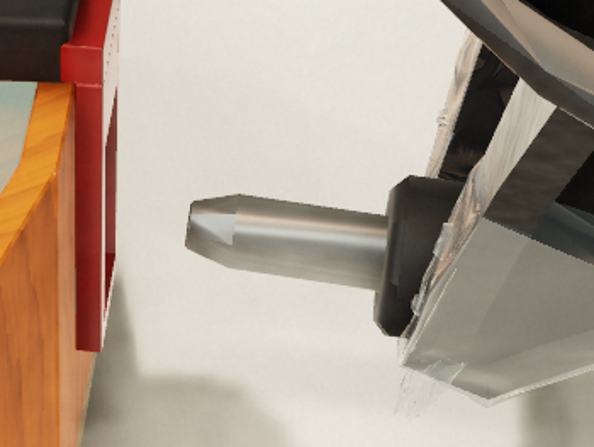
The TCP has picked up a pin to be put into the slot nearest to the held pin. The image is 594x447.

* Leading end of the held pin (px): (187, 224)
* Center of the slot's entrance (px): (109, 202)
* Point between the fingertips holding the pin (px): (458, 325)
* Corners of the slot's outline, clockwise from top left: (116, 87), (113, 253), (103, 314), (105, 147)
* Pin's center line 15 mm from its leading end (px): (326, 245)
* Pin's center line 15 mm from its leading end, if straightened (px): (327, 236)
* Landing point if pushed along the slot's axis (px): (103, 217)
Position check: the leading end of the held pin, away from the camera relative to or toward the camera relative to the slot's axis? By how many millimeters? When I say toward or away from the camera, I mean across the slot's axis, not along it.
Hard to tell from this view: probably between 15 mm toward and 4 mm toward. I'd look again from closer, or from another side.
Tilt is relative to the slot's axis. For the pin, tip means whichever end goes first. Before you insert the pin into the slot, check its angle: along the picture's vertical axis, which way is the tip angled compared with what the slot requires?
Up
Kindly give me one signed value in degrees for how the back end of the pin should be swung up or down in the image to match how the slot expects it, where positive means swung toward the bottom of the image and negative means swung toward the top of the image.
-3.5°
